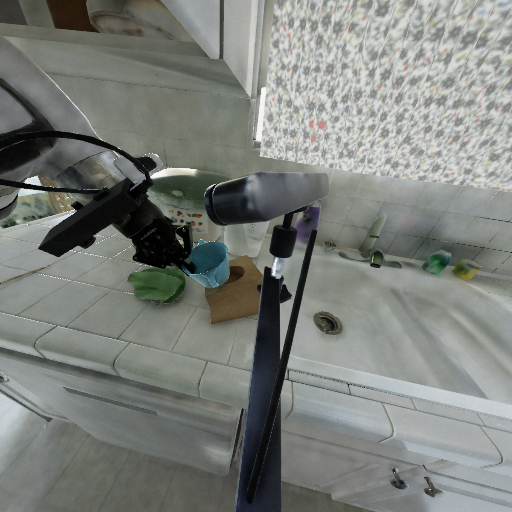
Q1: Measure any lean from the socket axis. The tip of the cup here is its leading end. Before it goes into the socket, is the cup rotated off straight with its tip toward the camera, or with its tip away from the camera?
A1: It's rotated with its tip away from the camera.

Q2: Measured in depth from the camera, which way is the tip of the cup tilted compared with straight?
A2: Away from the camera

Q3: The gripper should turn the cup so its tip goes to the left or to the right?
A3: So the tip goes to the left.

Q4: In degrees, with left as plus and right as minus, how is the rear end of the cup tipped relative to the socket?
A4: +6°

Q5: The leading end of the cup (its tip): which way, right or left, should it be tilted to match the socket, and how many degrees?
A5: Left, 6°

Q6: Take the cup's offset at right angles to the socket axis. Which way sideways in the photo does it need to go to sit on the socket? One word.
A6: right
